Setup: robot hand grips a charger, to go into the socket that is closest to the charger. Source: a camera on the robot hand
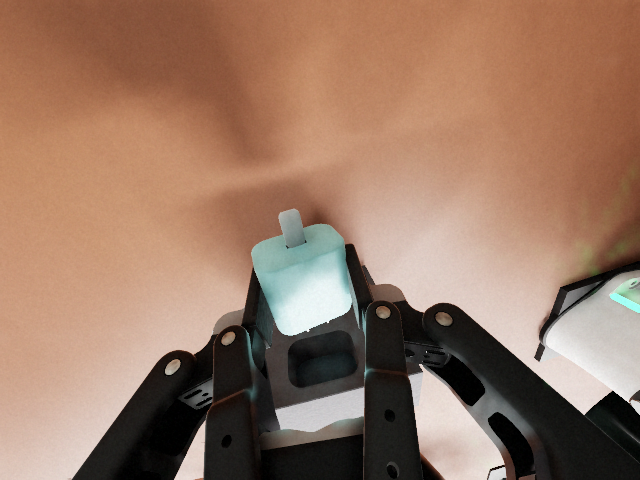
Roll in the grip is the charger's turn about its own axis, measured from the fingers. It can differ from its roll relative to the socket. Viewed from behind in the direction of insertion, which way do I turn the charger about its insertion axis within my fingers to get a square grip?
Clockwise
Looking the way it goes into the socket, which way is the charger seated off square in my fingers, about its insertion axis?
Counterclockwise
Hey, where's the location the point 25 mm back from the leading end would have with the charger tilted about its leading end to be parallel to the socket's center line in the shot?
[308, 294]
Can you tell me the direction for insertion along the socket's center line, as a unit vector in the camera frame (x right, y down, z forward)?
[0.17, 0.84, 0.52]
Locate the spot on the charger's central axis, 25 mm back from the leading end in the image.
[309, 293]
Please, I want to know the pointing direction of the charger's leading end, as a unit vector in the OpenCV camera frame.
[0.16, 0.85, 0.51]
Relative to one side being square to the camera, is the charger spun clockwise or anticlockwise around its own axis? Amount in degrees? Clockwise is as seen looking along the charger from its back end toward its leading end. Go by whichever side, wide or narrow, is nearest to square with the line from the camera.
8° anticlockwise
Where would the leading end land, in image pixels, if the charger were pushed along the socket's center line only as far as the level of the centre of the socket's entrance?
[325, 354]
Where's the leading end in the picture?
[316, 323]
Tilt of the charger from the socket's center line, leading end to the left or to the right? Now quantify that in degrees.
1° left
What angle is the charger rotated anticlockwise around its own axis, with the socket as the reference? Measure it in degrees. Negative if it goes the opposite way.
12
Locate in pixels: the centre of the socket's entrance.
[321, 356]
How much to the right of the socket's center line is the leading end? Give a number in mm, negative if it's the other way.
2.6
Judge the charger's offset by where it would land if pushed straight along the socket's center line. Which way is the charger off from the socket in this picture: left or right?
right
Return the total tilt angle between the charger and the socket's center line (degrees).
1
